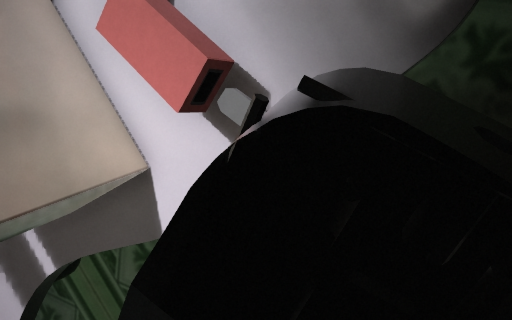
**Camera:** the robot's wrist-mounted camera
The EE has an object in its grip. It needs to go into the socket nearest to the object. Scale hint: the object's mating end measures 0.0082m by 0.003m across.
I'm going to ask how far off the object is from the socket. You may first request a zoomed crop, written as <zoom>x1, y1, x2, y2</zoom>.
<zoom>190, 40, 290, 140</zoom>
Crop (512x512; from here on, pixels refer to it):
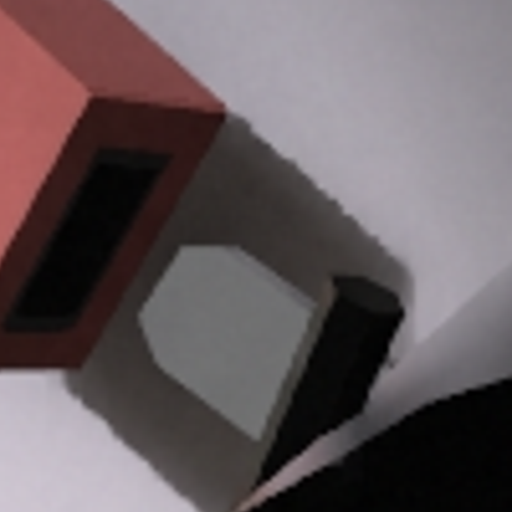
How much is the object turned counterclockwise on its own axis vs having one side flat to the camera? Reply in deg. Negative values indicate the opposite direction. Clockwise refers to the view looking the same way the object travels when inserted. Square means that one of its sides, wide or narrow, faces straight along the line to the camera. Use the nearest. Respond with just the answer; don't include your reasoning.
+18
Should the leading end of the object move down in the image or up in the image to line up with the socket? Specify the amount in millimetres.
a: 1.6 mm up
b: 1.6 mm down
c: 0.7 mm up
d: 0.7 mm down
b
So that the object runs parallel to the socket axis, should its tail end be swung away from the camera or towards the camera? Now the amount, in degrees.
towards, 4°
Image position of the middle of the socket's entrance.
[85, 242]
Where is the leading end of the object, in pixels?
[165, 281]
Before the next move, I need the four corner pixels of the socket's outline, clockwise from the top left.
[96, 163], [158, 169], [74, 317], [11, 316]
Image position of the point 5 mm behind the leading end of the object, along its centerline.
[228, 328]
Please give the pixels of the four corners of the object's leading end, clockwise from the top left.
[182, 232], [201, 233], [149, 329], [129, 329]
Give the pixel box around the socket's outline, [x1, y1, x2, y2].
[11, 163, 158, 317]
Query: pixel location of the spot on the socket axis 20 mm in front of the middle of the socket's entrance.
[304, 454]
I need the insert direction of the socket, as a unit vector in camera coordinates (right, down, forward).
[-0.66, -0.65, 0.37]
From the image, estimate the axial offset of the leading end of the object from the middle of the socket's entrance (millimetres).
5.9 mm
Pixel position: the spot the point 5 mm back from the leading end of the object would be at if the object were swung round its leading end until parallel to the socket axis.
[220, 334]
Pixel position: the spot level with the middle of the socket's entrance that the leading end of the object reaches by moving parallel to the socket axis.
[102, 221]
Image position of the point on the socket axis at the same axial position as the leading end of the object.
[148, 303]
